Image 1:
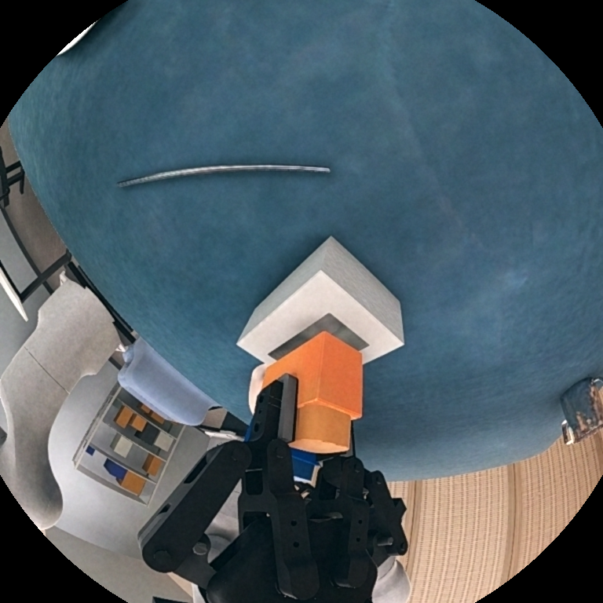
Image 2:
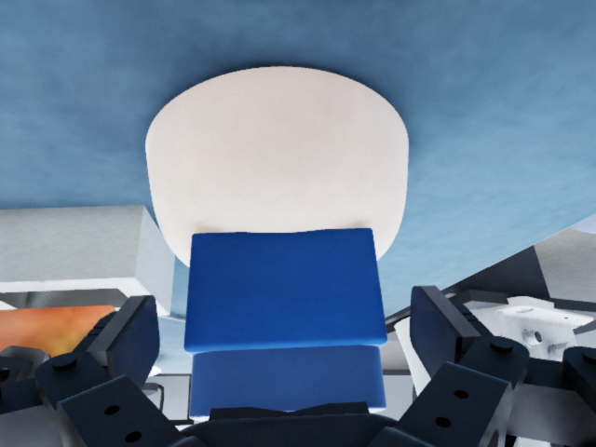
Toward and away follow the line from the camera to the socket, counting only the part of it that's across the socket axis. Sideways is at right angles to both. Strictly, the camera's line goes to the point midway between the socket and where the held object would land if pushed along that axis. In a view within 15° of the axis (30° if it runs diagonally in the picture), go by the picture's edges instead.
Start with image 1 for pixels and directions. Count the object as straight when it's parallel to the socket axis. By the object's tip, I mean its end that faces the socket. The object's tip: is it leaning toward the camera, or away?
toward
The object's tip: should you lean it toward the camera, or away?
away
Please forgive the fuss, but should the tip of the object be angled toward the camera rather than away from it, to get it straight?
No
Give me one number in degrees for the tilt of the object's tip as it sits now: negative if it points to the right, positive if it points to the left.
+5°
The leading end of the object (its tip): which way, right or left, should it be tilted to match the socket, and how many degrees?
Right, 5°
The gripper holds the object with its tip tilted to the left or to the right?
The tip is tilted to the left.
